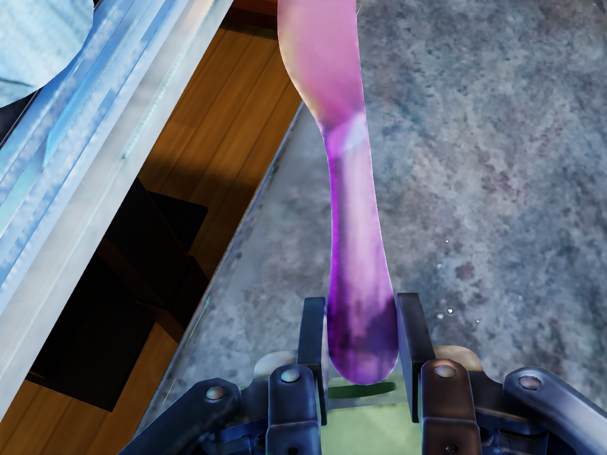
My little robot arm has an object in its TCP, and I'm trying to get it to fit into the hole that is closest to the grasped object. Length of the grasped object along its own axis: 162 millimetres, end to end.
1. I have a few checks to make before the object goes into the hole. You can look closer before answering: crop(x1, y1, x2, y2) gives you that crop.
crop(250, 140, 560, 450)
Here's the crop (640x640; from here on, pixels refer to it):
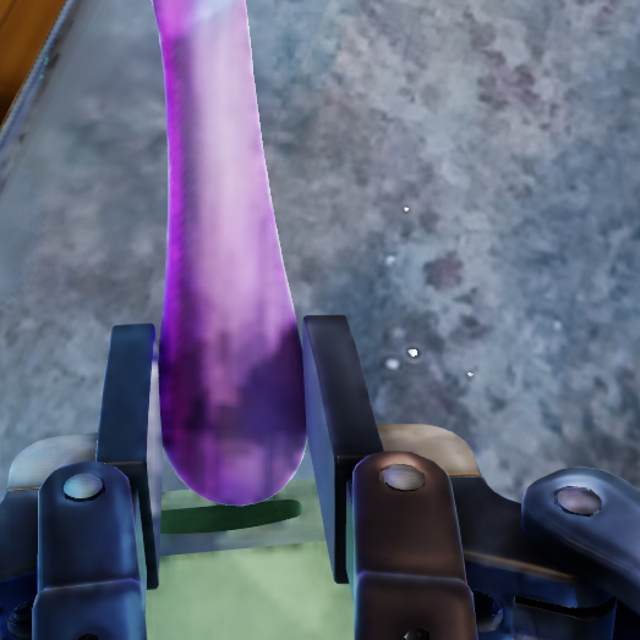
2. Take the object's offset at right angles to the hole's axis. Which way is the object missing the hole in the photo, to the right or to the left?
It's missing it to the right.
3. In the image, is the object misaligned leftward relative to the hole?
No
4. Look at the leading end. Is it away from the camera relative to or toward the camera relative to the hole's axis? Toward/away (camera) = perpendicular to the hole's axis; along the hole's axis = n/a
toward
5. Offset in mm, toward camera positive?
5.1 mm
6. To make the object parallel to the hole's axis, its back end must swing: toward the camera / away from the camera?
away
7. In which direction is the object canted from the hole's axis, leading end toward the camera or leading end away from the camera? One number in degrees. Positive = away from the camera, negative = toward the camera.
13
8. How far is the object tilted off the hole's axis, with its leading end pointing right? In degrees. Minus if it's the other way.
0
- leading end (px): (243, 496)
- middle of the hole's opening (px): (217, 518)
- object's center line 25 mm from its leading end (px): (230, 355)
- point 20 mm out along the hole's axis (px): (206, 399)
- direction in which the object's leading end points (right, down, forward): [0.11, 0.95, 0.28]
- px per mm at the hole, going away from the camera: 2.0
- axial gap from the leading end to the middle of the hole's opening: 0.49 cm
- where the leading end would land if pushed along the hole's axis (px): (245, 526)
